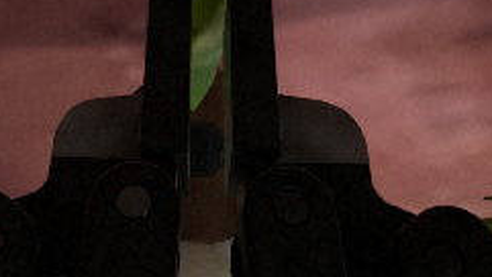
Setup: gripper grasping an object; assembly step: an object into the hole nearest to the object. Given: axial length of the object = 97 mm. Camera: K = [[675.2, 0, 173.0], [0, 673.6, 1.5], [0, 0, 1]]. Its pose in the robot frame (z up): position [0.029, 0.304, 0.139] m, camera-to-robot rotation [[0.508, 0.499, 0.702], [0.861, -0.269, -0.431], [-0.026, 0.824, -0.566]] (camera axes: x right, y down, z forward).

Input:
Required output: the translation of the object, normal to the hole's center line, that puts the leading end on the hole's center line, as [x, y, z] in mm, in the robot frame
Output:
[0.7, 1.2, 8.2]
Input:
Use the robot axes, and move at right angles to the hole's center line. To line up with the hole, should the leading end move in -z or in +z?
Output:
+z
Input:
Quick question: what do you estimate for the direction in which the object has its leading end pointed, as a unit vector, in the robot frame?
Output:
[0.86, -0.51, -0.03]
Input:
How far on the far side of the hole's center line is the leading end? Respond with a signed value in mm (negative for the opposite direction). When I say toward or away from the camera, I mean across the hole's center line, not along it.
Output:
8.1
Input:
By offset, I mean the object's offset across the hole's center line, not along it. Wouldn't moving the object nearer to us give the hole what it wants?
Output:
Yes
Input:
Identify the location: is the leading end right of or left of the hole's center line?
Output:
left
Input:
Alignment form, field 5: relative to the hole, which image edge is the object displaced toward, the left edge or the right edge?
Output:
Left edge
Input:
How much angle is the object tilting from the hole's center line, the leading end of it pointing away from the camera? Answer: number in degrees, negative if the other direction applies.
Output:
2
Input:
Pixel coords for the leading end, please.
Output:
(193, 108)
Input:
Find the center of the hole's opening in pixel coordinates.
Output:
(198, 148)
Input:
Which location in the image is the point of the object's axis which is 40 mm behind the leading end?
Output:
(199, 20)
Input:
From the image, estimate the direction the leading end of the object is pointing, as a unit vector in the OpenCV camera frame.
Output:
[-0.01, 0.54, 0.84]
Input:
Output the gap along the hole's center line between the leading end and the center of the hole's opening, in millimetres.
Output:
3.9 mm
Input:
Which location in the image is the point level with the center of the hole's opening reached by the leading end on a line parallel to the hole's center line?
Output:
(192, 115)
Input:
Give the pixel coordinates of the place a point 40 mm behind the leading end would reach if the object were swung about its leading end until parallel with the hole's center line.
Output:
(196, 15)
